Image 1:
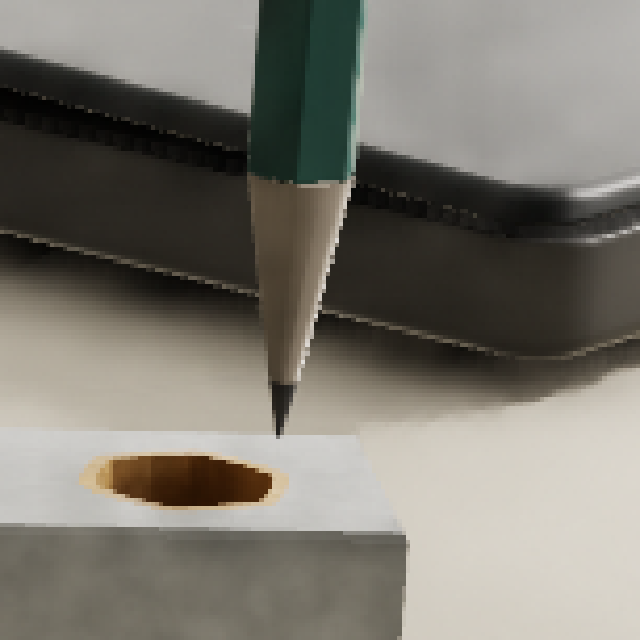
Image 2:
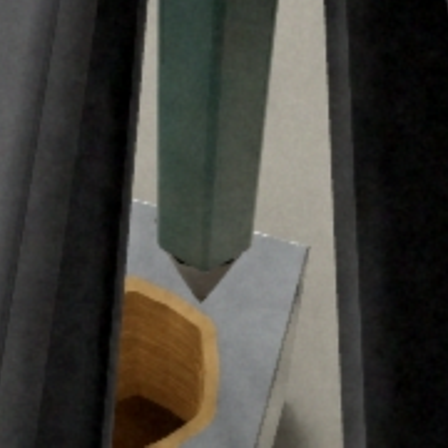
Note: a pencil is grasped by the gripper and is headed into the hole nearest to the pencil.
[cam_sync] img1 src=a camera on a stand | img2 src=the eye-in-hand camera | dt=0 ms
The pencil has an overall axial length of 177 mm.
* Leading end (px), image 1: [278, 437]
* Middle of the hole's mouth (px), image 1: [184, 480]
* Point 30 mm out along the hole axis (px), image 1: [212, 40]
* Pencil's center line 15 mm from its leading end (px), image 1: [296, 217]
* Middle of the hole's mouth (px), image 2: [129, 370]
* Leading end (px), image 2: [200, 300]
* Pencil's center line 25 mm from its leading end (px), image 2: [206, 187]
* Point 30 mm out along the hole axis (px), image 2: [124, 248]
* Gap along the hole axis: 4.3 mm
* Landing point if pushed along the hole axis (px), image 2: [199, 316]
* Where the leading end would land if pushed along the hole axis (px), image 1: [274, 500]
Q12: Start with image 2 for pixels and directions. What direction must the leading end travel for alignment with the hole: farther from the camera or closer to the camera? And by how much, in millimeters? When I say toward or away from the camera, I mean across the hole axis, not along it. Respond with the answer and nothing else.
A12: 4.2 mm closer
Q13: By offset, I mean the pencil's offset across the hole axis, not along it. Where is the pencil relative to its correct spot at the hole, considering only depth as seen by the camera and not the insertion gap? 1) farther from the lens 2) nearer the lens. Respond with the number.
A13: 1
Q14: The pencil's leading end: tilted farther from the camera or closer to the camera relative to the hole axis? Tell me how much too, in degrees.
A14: 1° closer
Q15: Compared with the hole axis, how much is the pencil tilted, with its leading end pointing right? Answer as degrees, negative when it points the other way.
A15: 0
